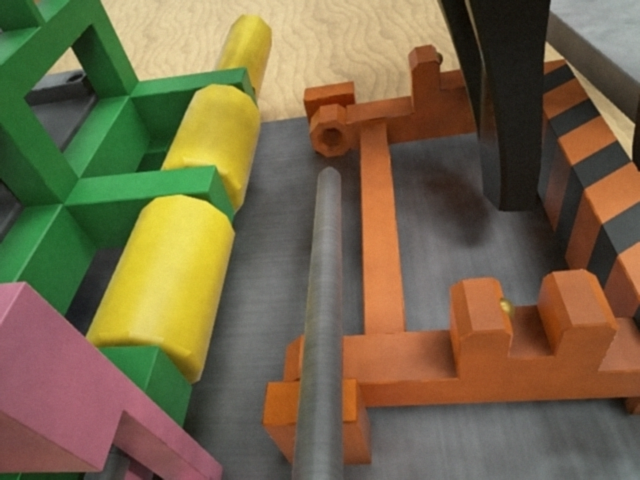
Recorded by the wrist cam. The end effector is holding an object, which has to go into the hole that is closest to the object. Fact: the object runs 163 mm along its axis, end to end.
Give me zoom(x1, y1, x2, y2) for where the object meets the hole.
zoom(220, 100, 400, 280)
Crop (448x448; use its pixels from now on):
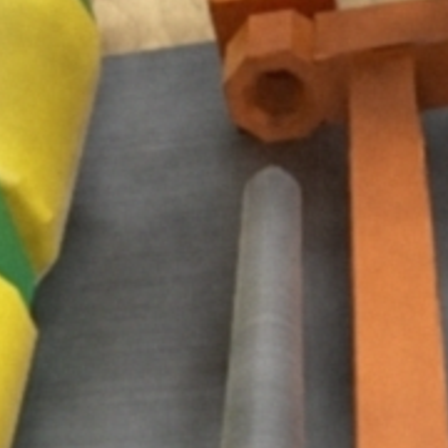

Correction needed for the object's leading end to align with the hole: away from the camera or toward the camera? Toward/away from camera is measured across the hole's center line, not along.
Away

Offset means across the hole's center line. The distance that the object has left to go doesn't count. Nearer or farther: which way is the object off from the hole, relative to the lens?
Nearer

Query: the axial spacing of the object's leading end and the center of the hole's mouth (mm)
20

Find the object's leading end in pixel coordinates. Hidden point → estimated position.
(273, 175)

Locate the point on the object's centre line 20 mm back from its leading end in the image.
(269, 263)

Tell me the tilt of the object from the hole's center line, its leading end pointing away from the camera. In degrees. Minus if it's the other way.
14.5

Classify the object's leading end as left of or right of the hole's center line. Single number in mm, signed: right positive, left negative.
0

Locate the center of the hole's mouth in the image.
(278, 97)

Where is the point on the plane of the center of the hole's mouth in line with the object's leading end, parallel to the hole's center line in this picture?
(278, 73)

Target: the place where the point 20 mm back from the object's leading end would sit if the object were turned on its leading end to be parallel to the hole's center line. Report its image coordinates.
(267, 305)

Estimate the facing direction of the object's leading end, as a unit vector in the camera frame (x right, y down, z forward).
[0.03, -0.54, 0.84]
